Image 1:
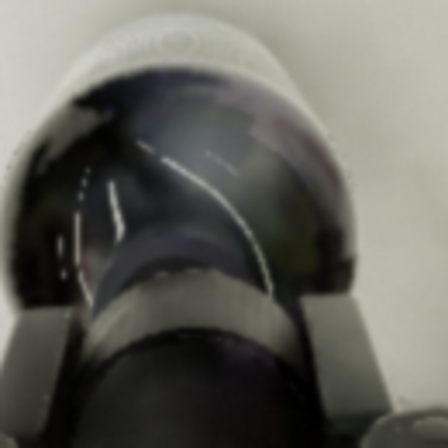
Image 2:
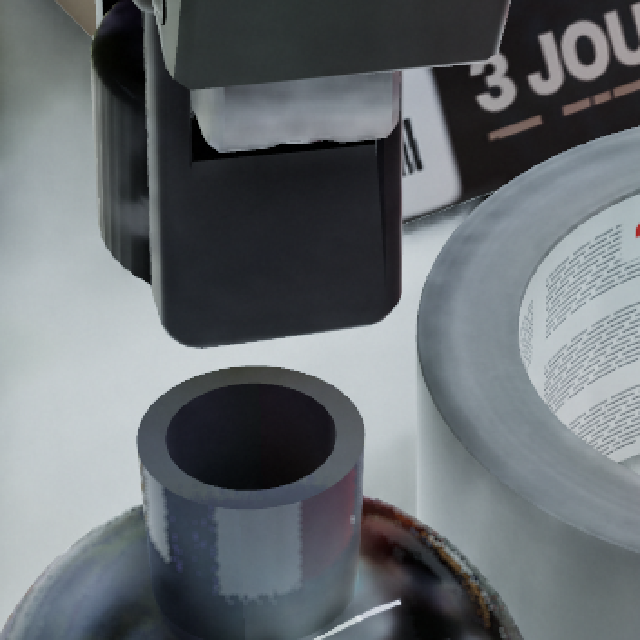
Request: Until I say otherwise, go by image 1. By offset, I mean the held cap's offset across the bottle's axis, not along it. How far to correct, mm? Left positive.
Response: 2.0 mm
